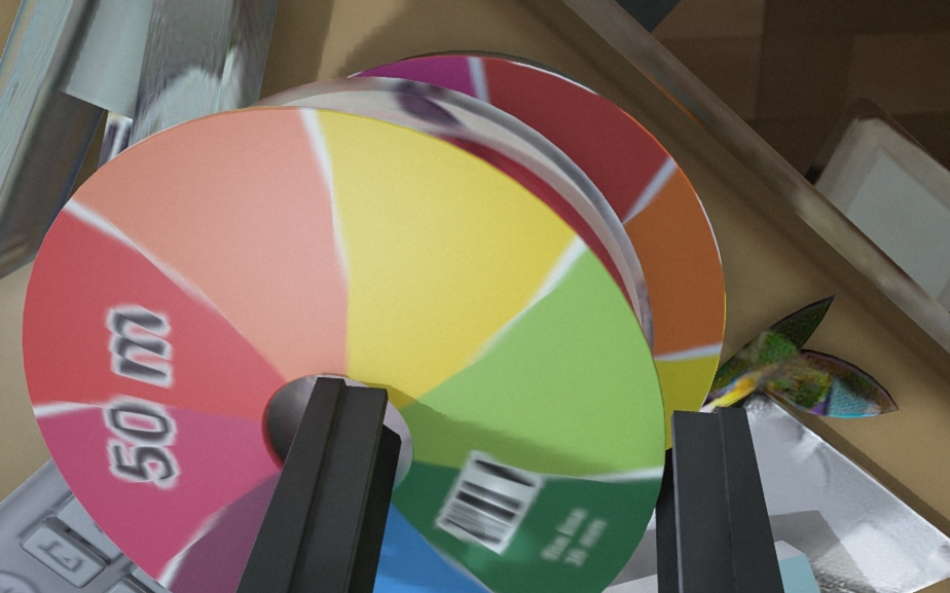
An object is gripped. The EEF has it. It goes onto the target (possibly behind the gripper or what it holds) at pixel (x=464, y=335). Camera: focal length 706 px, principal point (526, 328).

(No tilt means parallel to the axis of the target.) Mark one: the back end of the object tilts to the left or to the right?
left
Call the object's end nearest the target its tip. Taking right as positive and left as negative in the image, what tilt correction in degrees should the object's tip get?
-6°
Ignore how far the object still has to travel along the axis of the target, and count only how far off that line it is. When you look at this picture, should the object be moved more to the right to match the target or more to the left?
right
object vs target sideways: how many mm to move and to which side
15.6 mm, right
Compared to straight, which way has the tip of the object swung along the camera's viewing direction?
Toward the camera
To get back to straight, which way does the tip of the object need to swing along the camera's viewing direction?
Away from the camera
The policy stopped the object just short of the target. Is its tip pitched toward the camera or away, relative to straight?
Its tip is pitched toward the camera.
